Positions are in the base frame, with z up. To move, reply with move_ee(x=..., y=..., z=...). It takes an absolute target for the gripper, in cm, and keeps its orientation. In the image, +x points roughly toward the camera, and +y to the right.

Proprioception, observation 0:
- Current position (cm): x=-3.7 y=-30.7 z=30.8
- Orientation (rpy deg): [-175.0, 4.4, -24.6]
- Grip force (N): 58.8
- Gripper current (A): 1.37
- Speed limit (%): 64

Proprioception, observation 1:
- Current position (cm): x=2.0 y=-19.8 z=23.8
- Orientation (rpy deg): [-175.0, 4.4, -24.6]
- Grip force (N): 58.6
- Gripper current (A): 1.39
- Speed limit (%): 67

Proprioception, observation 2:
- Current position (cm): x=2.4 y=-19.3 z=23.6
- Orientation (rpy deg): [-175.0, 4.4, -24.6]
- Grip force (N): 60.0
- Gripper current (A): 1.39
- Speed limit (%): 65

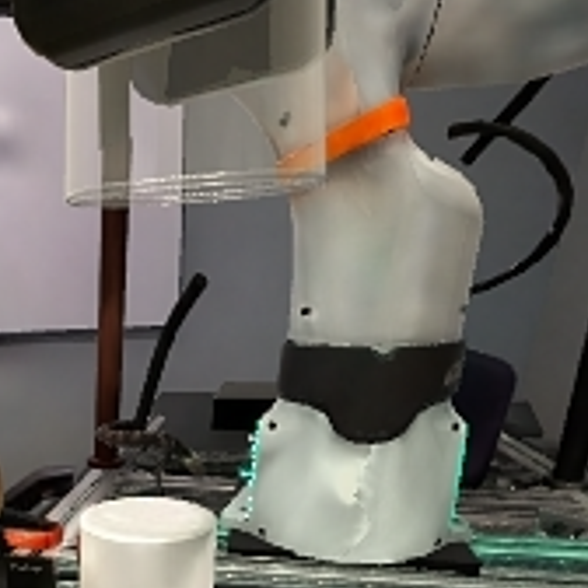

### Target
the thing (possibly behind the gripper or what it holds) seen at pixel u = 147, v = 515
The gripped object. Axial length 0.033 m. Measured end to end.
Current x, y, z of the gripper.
x=2.4 y=-19.3 z=23.6
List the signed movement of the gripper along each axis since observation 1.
x=0.4 y=0.5 z=-0.2
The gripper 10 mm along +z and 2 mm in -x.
move_ee(x=2.2, y=-19.3, z=24.6)
